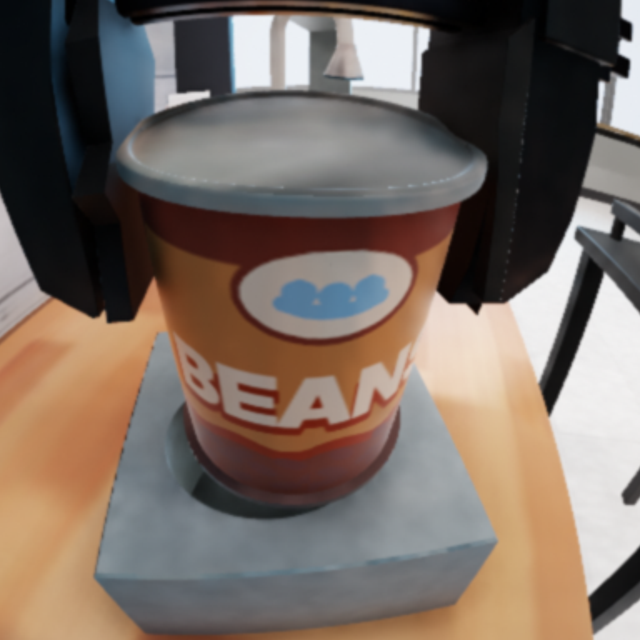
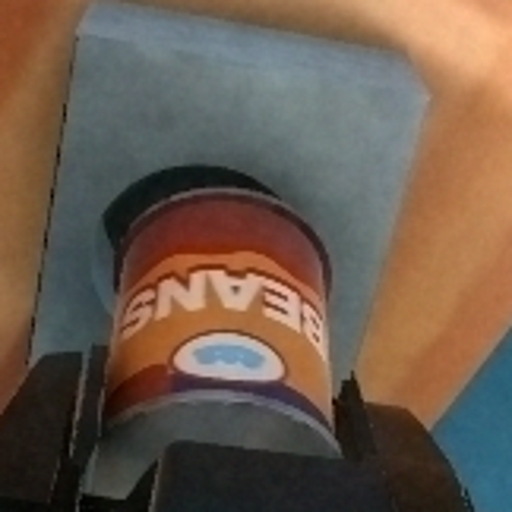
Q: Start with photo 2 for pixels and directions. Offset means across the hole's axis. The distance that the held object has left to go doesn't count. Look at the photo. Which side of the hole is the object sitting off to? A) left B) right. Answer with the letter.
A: B
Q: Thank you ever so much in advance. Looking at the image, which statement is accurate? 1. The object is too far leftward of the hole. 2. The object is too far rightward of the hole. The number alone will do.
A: 2
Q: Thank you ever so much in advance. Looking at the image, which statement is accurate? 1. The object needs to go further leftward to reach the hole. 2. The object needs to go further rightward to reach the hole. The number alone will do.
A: 1
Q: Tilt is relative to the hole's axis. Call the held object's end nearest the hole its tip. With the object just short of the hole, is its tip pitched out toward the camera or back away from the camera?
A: Out toward the camera
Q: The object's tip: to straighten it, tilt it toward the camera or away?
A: Away, by 12°.
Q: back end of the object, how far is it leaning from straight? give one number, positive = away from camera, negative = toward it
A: +12°
